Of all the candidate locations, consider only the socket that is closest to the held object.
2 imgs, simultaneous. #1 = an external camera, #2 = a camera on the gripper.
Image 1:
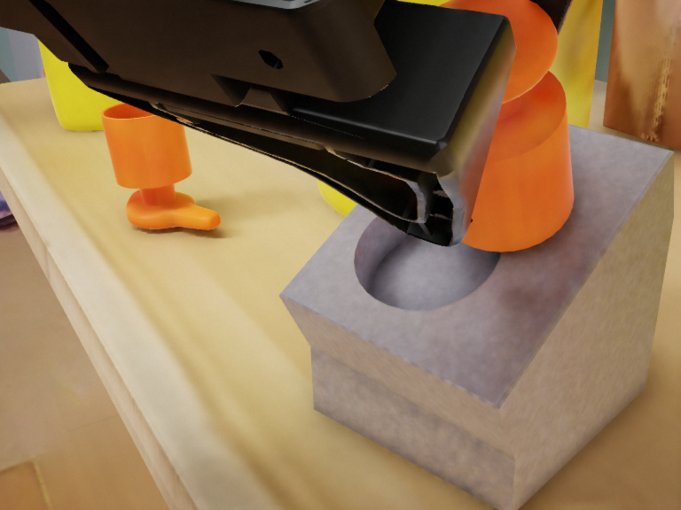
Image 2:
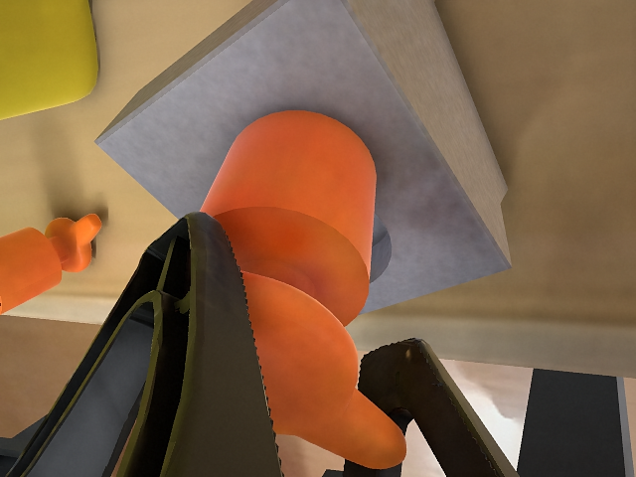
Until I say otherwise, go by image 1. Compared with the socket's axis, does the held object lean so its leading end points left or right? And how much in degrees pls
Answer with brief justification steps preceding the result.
Leading end at (504, 198)
20 mm back along its center line: (498, 141)
If it were straight, that would be at (491, 140)
The difference has a component of 6.7 px right
At about 4.47 px/mm, that's 6.7 / 4.47 = 1.5 mm
Its back end leans asin(1.5 / 20) = 4° that way, so its leading end points left
So: 4° left
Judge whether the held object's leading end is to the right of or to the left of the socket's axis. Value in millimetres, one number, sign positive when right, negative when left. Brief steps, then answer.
Leading end at (504, 198), socket at (426, 248)
Gap along the axis ≈ 2.4 mm
Pushed straight in, it lands at (505, 204)
Its miss has a component of 88.5 px right
Scale that way ≈ 4.07 px/mm
Offset = 88.5 / 4.07 = 21.7 mm
So: 21.7
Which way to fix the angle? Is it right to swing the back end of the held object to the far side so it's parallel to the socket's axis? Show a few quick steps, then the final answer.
If it were straight, the held object would be seen about 43° from end-on
It's seen about 40° from end-on
Its back end leans 43 - 40 = 3° to the near side, so its leading end points to the far side
So: Yes
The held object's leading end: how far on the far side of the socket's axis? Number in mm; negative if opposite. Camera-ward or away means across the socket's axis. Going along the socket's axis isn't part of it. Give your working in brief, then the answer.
Image 1: leading end at (504, 198), socket at (426, 248)
Image 2: leading end at (300, 180), socket at (317, 247)
Let g be the gap along the axis, d the offset away from image 1's camera, and s the offset to the right in image 1
s ≈ 21.8 mm
In image 1 it looks 5.3 mm out along the axis: 0.66 g + 0.75 d - 0.06 s = 5.3
In image 2 it looks -6.7 mm across the axis (right is positive): -1.0 d = -6.7
Solving: g = 2.4 mm, d = 6.7 mm
So: 6.7
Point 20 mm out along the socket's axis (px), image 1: (407, 194)
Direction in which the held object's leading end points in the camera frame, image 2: [0.08, -0.64, 0.76]
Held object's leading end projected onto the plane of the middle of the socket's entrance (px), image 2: (302, 174)
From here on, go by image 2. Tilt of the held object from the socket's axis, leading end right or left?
Left
